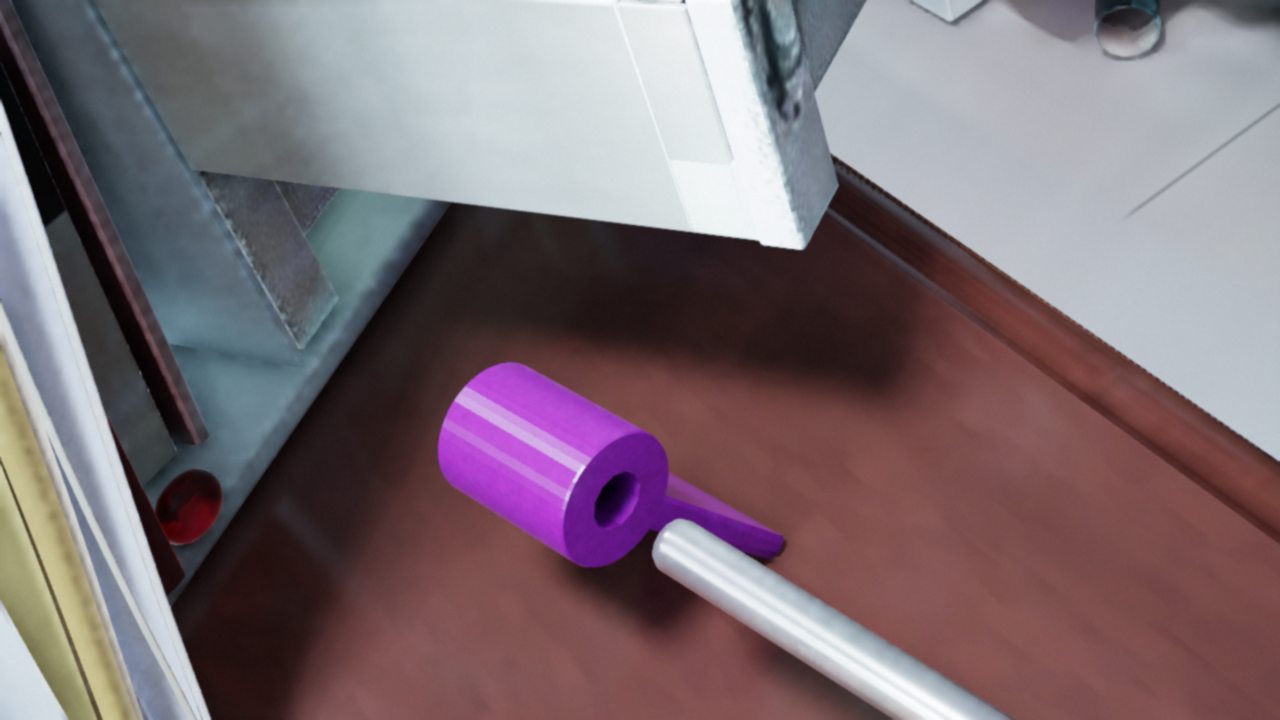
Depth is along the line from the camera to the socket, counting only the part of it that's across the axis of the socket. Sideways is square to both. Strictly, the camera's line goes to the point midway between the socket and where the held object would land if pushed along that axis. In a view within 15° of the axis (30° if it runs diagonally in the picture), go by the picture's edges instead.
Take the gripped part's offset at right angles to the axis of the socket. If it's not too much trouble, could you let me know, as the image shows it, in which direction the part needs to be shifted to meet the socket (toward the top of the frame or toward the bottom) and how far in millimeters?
Toward the top of the frame, 1 mm
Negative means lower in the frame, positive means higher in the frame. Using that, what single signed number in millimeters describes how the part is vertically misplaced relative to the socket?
-1 mm
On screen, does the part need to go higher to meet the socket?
Yes
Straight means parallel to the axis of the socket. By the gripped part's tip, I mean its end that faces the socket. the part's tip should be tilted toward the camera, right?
no
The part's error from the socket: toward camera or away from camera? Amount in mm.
Toward camera, 1 mm.
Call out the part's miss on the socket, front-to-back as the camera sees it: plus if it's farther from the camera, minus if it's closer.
-1 mm
